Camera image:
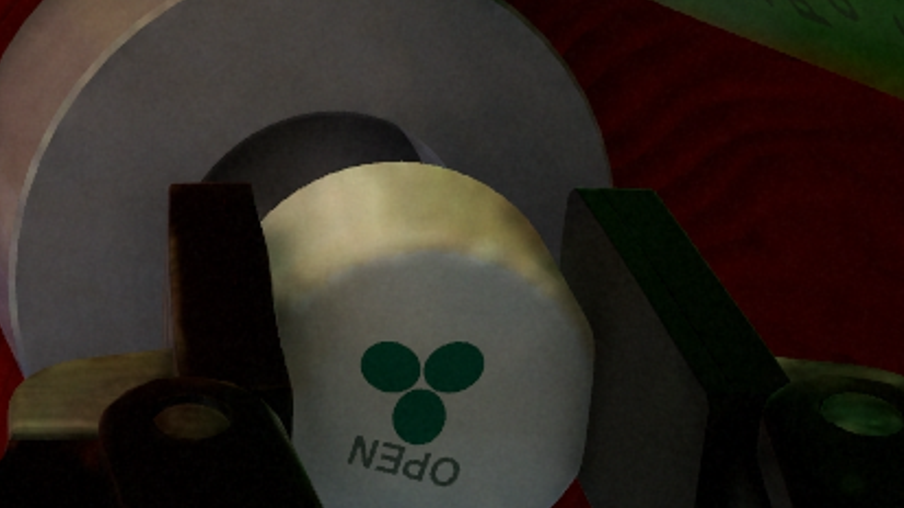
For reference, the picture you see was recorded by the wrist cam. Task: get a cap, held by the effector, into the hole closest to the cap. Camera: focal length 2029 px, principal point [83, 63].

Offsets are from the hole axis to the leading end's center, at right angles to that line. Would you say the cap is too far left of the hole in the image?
Yes

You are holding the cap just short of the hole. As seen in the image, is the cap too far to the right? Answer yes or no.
No

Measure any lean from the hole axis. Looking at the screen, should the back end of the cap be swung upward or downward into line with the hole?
upward

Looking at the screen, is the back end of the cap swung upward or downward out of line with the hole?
downward

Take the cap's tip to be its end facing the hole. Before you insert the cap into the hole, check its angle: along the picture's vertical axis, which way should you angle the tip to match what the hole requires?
Down

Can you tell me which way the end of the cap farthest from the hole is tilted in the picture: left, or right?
Left

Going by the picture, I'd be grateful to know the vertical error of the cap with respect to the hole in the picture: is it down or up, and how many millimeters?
Up, 2.7 mm
